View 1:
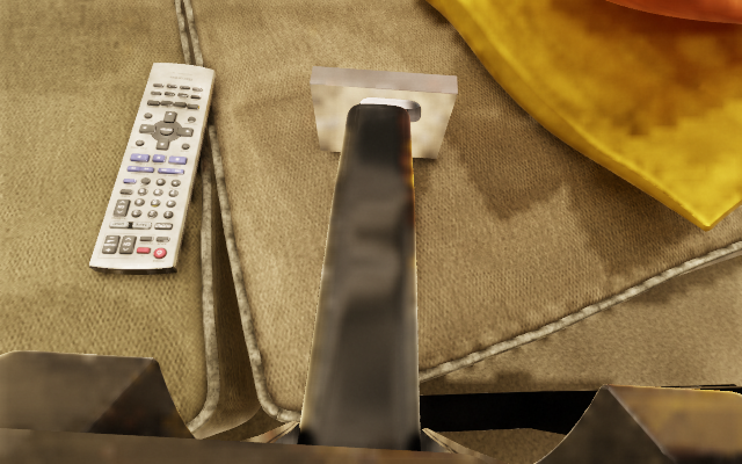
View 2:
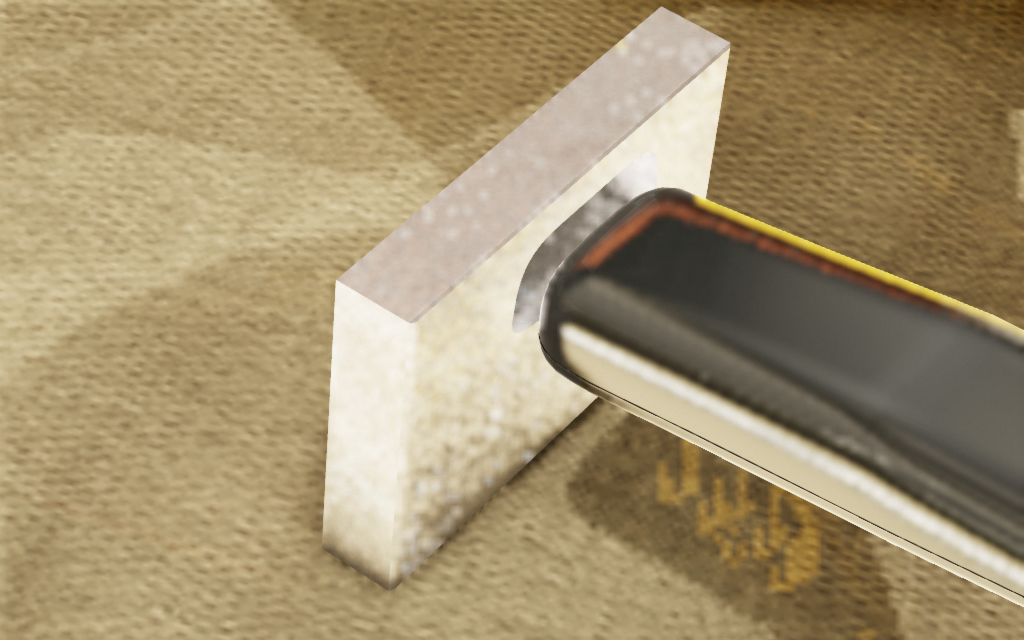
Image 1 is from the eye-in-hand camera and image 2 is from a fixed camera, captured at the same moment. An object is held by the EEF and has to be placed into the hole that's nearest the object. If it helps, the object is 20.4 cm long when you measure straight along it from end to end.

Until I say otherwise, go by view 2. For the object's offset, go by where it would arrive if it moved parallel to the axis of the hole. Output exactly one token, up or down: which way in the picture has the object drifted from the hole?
down
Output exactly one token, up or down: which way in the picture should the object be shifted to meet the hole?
up
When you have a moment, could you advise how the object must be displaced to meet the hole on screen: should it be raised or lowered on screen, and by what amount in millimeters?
Raised, 3.3 mm
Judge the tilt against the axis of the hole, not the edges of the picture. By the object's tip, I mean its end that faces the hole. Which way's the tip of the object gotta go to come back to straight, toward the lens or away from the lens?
Toward
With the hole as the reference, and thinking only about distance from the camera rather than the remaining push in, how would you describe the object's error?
Closer to the camera than the target
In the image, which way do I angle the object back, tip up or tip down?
Tip up
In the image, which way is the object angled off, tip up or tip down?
Tip down
